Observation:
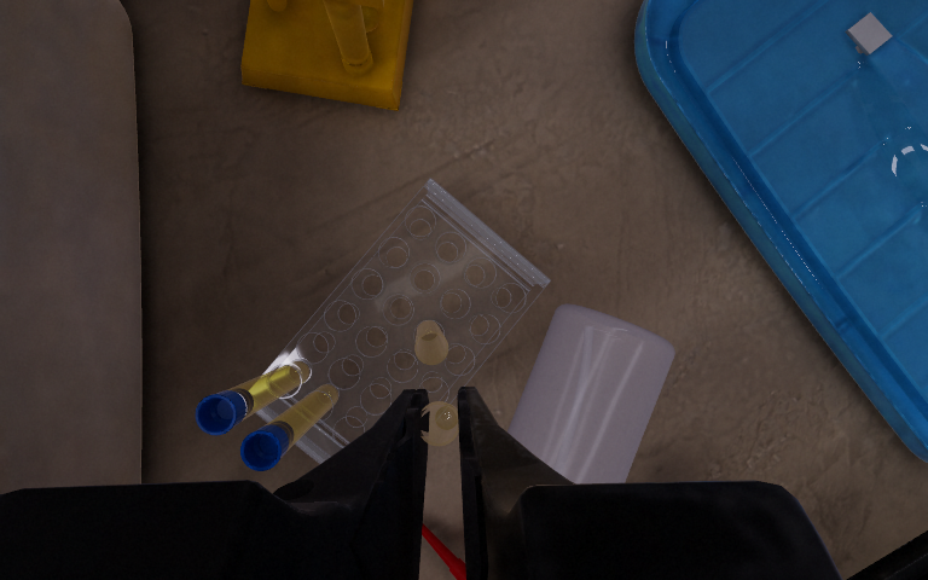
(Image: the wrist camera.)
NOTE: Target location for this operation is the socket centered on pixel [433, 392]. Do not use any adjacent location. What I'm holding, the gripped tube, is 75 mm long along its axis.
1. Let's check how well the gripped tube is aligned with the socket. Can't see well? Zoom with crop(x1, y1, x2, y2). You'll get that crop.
crop(380, 330, 520, 470)
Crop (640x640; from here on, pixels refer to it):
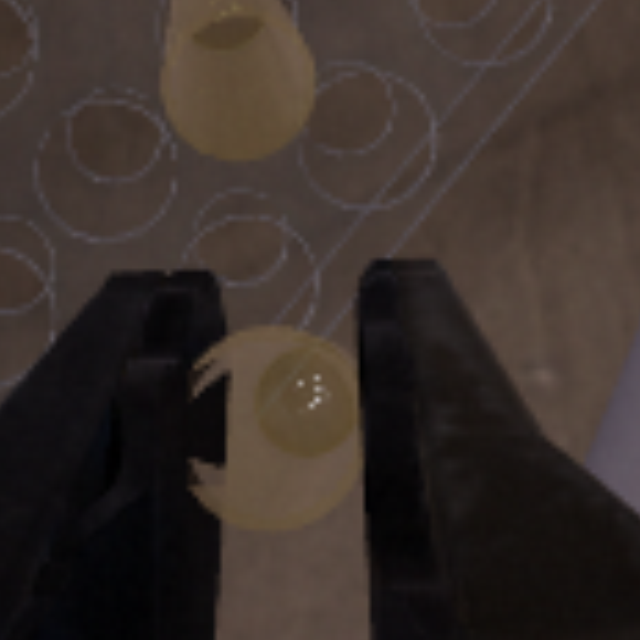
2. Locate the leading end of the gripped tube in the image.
(309, 400)
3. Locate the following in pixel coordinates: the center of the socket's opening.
(246, 286)
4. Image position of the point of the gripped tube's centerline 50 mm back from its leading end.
(287, 415)
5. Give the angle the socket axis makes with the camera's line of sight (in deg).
12°
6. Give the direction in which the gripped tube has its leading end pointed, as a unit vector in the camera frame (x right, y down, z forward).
[0.00, 0.24, 0.97]
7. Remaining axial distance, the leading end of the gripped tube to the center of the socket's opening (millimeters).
Unclear from nearly end-on: about 0 to 15 mm. A look from the side would help.
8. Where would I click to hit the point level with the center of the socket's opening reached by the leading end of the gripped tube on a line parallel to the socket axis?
(302, 371)
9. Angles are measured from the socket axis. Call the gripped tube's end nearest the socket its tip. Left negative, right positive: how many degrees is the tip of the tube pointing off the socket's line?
5°
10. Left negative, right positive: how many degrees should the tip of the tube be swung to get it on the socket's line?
-5°
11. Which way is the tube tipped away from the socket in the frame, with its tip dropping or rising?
dropping
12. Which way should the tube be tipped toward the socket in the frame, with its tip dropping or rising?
rising
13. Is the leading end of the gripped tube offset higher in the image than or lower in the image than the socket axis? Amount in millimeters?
lower, 8.5 mm
